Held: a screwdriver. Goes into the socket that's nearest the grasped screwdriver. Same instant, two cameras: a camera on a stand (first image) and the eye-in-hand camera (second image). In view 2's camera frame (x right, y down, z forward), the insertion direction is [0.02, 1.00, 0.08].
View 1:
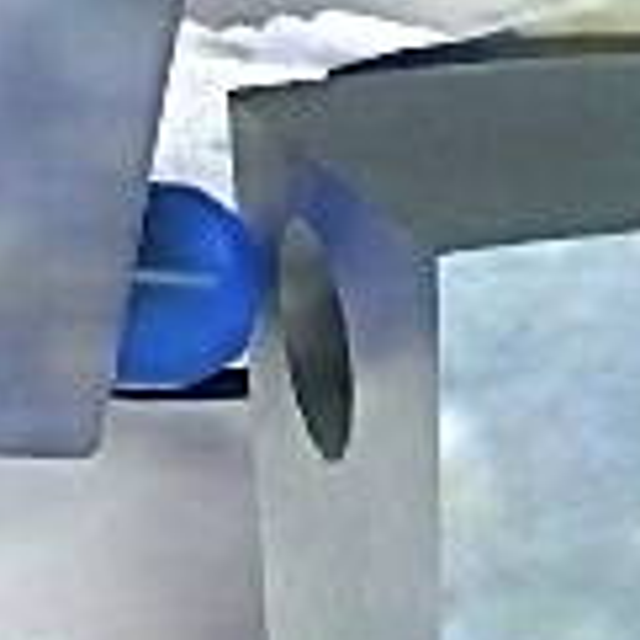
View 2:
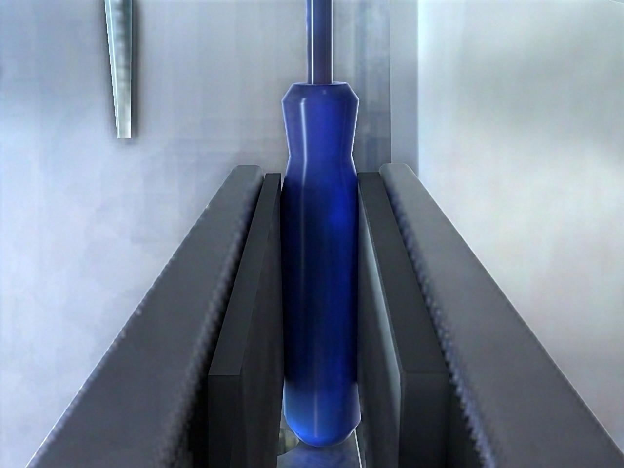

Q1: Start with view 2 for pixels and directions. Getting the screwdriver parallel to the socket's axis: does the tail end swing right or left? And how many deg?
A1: 0°

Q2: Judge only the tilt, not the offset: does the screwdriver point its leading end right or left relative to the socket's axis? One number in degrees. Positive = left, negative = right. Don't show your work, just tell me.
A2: 0

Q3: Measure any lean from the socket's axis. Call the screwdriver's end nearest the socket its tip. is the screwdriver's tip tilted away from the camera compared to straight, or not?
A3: yes

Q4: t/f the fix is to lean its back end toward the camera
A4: false
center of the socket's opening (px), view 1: (313, 341)
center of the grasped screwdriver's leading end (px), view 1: (238, 291)
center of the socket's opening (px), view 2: (256, 441)
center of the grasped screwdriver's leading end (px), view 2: (323, 430)
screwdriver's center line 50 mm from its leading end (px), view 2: (321, 84)
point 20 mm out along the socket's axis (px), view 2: (253, 307)
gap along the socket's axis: 1 mm
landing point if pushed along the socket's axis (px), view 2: (323, 439)
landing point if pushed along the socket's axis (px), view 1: (261, 287)
